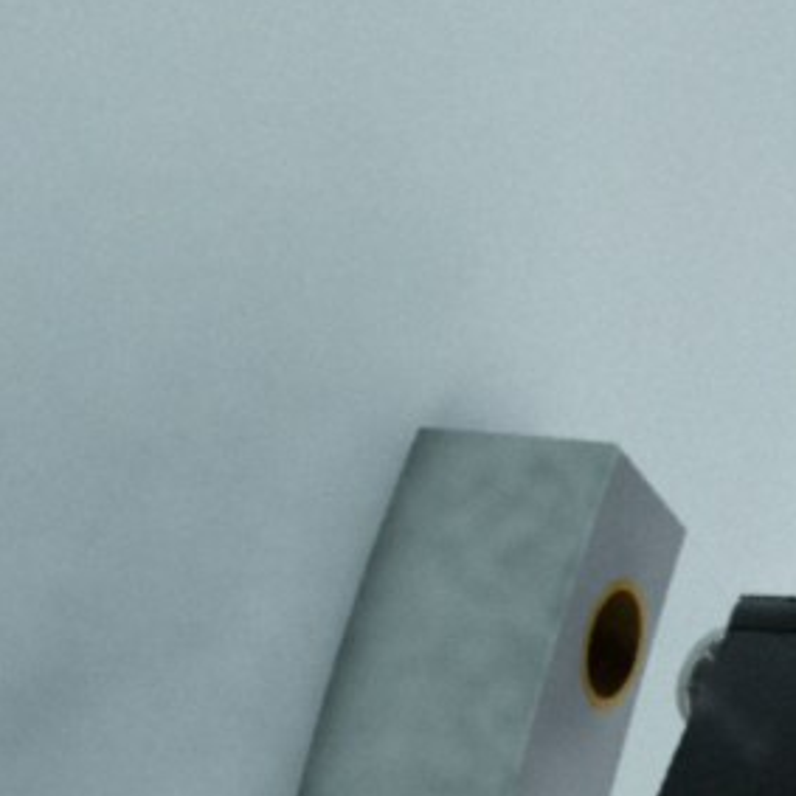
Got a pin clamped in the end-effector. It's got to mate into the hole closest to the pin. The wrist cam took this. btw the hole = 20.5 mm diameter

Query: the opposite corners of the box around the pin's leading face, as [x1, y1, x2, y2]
[674, 624, 763, 732]
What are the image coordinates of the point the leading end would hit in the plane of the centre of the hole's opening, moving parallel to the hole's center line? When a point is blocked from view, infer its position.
(595, 653)
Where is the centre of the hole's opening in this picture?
(615, 644)
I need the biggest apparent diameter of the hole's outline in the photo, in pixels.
111
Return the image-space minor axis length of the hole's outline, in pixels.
49
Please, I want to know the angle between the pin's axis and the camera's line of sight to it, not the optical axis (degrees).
46
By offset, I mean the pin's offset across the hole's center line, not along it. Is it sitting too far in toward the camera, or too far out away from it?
Too far in toward the camera
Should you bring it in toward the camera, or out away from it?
Out away from it
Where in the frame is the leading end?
(720, 679)
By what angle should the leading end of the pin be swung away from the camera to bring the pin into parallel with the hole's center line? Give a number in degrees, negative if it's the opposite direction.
-26
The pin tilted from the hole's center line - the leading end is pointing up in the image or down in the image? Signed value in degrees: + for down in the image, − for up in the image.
-11
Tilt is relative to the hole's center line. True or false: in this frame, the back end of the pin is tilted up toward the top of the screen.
False
